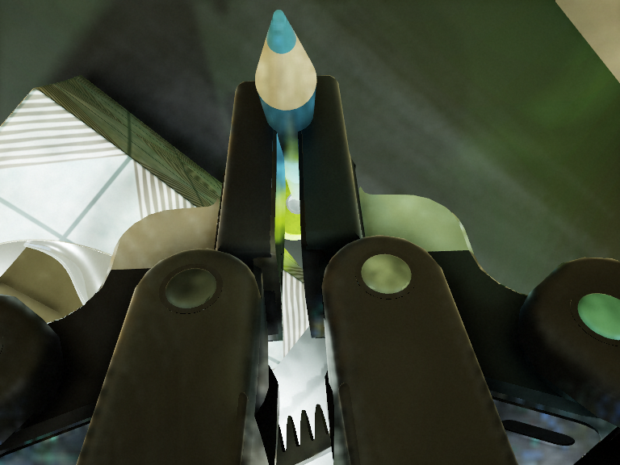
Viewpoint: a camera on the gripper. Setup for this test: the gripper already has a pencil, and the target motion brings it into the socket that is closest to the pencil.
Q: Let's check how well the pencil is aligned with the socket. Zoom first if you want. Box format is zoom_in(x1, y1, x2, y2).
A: zoom_in(230, 130, 330, 230)
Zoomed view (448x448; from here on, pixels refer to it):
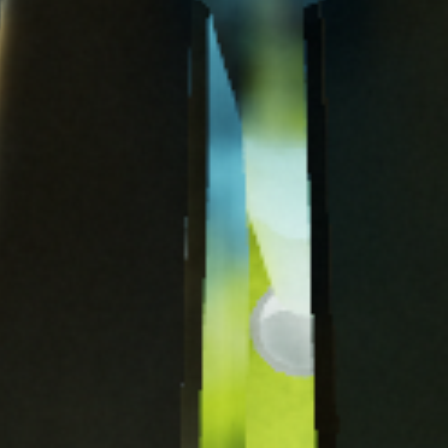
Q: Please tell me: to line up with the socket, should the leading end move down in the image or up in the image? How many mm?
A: Up, 2 mm
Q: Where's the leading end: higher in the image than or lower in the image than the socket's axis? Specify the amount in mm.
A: Lower, 2 mm
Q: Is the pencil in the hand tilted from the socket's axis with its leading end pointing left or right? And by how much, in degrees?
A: Right, 7°
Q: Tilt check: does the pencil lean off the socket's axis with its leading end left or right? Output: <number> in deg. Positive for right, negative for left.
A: 7
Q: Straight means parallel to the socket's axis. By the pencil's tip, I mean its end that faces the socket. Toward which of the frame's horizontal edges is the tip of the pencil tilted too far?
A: Toward the top edge
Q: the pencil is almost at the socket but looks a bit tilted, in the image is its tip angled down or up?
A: its tip is angled up.
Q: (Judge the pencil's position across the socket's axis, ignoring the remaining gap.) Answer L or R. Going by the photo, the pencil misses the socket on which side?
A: L
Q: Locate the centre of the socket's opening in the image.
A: (300, 327)
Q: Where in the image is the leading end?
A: (306, 283)
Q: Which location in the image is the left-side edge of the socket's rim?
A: (258, 326)
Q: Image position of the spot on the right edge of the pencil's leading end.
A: (340, 283)
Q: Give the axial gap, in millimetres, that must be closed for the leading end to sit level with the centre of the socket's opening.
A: Hard to tell from nearly end-on: roughly 9 to 33 mm. A side view would settle it.
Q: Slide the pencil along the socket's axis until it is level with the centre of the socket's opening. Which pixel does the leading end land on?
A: (279, 341)
